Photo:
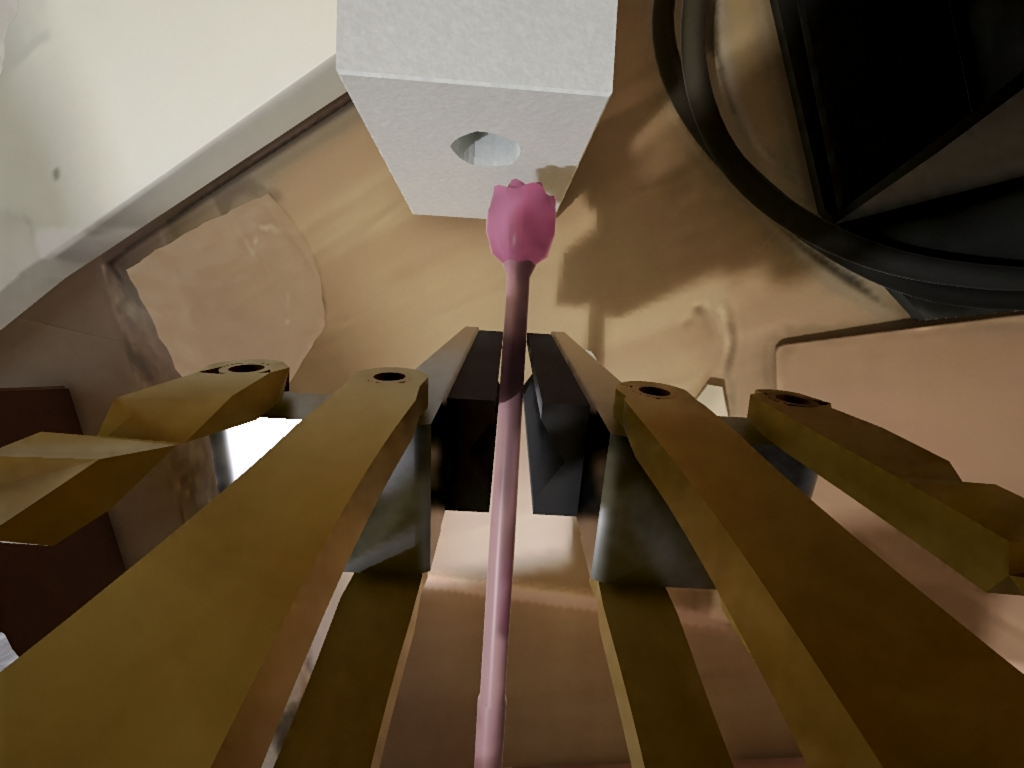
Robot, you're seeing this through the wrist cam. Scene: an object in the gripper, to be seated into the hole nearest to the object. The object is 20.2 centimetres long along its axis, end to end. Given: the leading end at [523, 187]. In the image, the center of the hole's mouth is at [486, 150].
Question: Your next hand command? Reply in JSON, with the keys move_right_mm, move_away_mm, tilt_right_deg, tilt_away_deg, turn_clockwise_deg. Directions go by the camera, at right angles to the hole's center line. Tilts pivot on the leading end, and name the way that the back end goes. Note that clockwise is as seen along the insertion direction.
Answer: {"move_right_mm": -11.7, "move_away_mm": 5.2, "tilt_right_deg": 1, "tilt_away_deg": 0, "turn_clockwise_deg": 0}
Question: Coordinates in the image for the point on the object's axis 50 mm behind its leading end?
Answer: [513, 357]
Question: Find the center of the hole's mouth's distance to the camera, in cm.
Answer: 14.5 cm
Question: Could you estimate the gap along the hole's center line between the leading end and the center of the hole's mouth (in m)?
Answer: 0.012 m
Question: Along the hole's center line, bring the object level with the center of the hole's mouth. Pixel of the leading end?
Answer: [526, 144]
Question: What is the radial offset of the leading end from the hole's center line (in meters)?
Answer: 0.013 m
